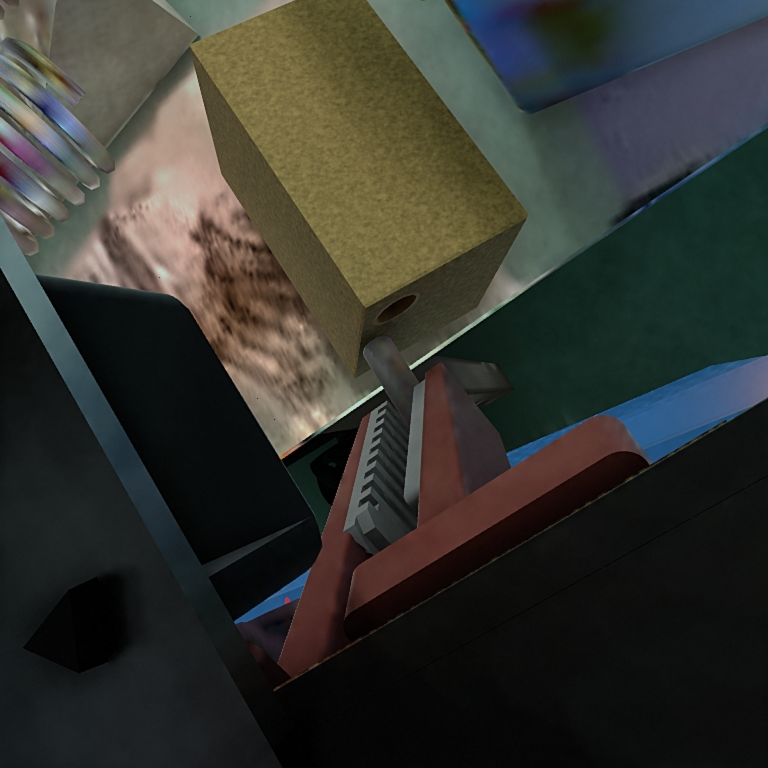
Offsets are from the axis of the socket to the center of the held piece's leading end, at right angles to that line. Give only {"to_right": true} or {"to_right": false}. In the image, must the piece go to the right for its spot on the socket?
{"to_right": true}
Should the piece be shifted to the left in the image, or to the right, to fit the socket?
It should be shifted to the right.
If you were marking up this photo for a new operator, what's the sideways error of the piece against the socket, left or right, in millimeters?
Left, 7.4 mm
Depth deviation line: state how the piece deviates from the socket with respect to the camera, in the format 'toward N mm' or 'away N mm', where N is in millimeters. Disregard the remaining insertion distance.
away 7.1 mm
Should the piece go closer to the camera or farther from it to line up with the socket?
Closer
